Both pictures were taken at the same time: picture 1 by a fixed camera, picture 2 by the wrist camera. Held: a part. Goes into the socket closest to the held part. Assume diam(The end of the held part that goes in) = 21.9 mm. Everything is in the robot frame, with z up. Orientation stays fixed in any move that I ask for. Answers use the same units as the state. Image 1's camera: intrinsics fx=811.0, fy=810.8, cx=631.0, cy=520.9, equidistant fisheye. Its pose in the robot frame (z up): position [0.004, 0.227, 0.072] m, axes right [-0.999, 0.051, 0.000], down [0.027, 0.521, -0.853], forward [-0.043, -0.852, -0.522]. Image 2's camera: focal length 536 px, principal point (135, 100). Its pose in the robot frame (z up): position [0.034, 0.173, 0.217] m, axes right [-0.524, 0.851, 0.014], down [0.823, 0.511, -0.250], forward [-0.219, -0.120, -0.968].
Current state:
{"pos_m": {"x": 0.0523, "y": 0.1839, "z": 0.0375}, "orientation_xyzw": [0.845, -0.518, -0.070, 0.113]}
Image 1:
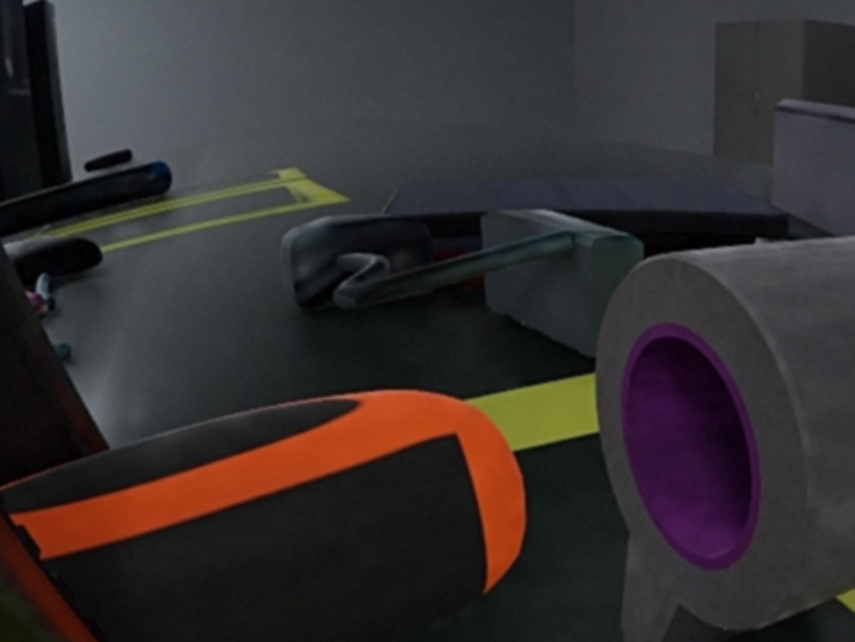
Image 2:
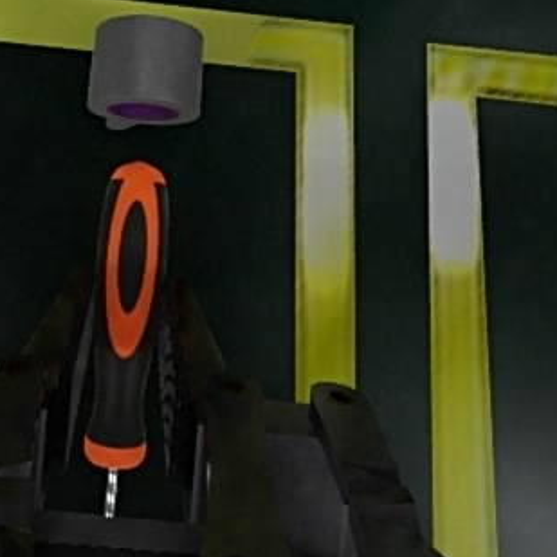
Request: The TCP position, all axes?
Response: {"x": 0.0523, "y": 0.1839, "z": 0.0375}
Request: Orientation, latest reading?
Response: [0.845, -0.518, -0.070, 0.113]
